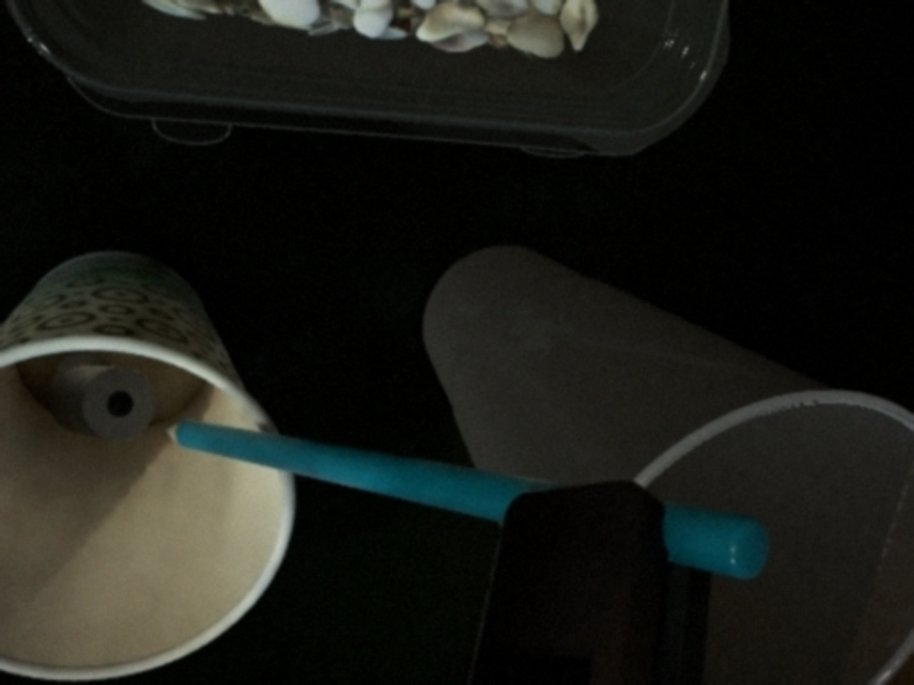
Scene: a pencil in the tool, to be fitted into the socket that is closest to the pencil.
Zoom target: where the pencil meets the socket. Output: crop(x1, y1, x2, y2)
crop(50, 350, 230, 530)
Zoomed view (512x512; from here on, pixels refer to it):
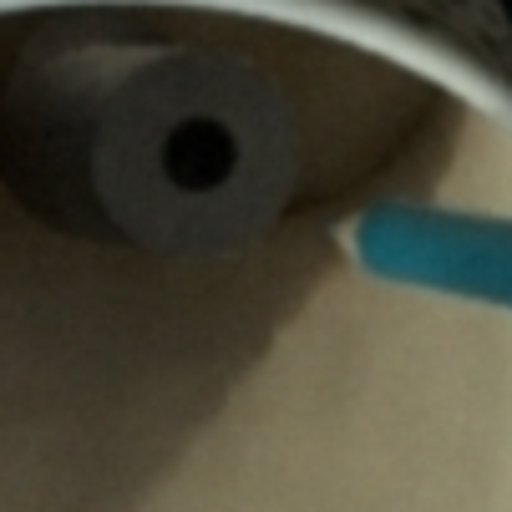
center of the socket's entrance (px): (199, 154)
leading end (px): (333, 226)
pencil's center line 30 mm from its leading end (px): (468, 254)
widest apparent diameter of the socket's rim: 77 px
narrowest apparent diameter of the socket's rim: 73 px
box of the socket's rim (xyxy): [161, 117, 236, 192]
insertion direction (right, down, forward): [-0.63, 0.01, 0.78]
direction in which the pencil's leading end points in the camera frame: [-0.62, 0.00, 0.79]
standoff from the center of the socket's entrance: 32.8 mm
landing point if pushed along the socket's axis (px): (209, 206)
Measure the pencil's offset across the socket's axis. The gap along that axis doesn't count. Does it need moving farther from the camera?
No.
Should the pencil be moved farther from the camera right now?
No
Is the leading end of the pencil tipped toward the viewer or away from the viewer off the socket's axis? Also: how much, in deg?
away, 1°
